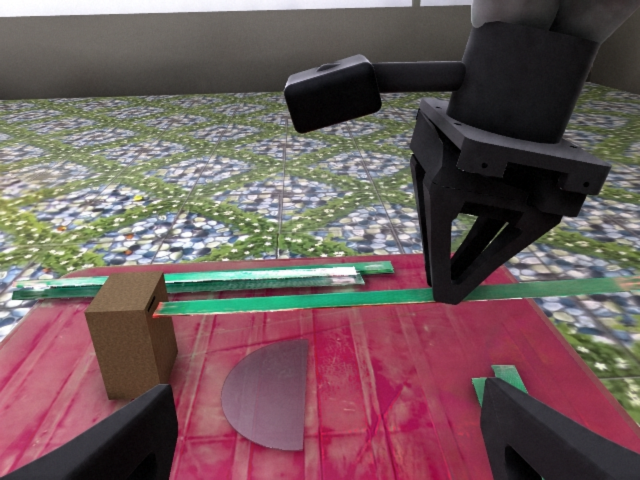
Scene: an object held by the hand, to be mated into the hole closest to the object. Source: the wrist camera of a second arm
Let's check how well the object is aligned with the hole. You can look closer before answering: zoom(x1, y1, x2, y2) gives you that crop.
zoom(130, 250, 240, 360)
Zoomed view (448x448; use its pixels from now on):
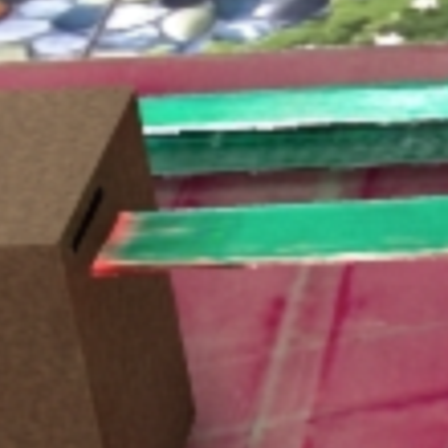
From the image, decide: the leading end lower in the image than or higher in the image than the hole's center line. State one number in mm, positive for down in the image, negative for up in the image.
+3.9
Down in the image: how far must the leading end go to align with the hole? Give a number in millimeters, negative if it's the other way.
-3.9
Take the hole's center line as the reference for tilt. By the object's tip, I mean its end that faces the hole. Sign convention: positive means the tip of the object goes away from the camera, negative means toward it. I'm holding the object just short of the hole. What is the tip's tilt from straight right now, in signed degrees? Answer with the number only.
4.0
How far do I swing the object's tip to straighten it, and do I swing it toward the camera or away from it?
4.0°, toward the camera
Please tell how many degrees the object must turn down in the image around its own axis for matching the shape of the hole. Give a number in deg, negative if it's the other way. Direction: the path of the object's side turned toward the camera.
-0.1
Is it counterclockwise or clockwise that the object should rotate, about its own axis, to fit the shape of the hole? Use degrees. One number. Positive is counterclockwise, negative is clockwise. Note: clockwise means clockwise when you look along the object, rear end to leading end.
-0.1
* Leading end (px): (106, 243)
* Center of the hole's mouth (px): (87, 218)
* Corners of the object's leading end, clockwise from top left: (120, 213), (121, 218), (91, 274), (89, 269)
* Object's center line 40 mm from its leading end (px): (370, 228)
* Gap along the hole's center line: 2.5 mm
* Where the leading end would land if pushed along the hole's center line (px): (88, 244)
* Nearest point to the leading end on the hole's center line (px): (105, 217)
